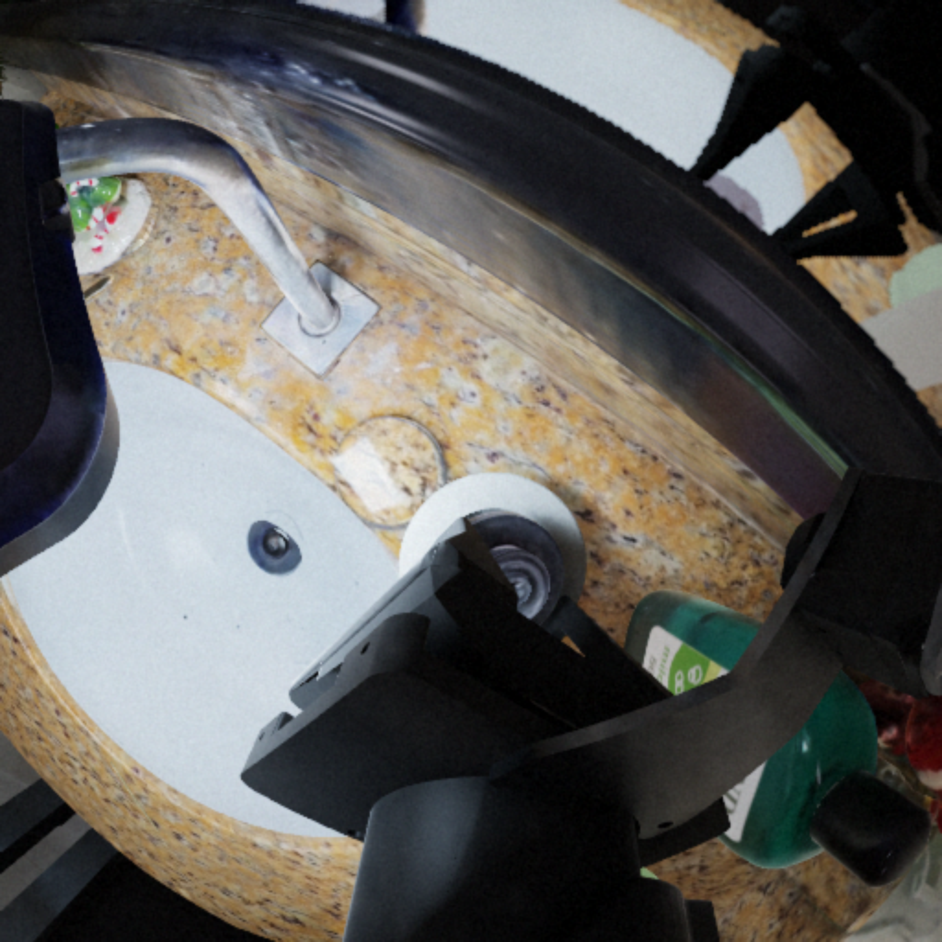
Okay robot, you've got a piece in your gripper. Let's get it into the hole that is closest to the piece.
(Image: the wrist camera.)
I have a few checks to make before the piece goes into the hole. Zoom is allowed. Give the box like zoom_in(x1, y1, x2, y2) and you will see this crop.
zoom_in(350, 410, 610, 670)
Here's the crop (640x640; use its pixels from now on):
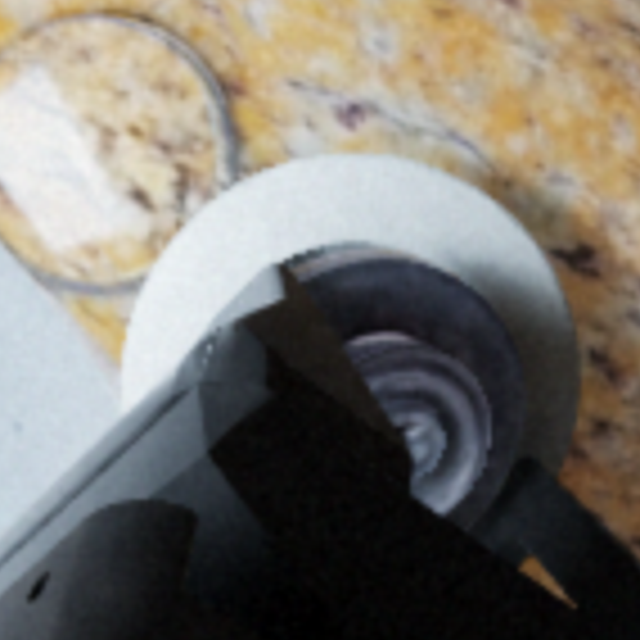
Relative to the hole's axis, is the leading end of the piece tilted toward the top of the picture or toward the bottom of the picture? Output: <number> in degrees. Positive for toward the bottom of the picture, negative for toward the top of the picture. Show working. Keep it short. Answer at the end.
Leading end at (365, 410)
10 mm back along its center line: (387, 427)
If it were straight, that would be at (372, 422)
The difference has a component of 4.9 px toward the bottom of the picture
At about 6.77 px/mm, that's 4.9 / 6.77 = 0.7 mm
Its tail end leans asin(0.7 / 10) = 4° that way, so its leading end points toward the top of the picture
Answer: -4
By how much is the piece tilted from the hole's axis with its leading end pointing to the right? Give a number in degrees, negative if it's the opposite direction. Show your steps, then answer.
Leading end at (365, 410)
10 mm back along its center line: (387, 427)
If it were straight, that would be at (372, 422)
The difference has a component of 15.4 px to the right
At about 6.86 px/mm, that's 15.4 / 6.86 = 2.2 mm
Its tail end leans asin(2.2 / 10) = 13° that way, so its leading end points to the left
Answer: -13
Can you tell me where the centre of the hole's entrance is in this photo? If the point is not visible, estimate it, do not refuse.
(355, 388)
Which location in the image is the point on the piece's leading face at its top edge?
(370, 248)
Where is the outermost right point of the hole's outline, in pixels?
(498, 385)
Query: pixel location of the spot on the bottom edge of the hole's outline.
(354, 529)
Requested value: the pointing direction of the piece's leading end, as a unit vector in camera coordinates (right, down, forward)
[-0.26, -0.03, 0.97]
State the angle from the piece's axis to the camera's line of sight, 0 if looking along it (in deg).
23
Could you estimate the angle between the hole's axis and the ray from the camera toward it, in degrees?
10
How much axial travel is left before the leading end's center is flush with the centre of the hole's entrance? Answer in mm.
Hard to tell when looking along the axis: probably 18 to 39 mm. A look from the side would settle it.
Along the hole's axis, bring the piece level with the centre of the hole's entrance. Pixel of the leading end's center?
(353, 387)
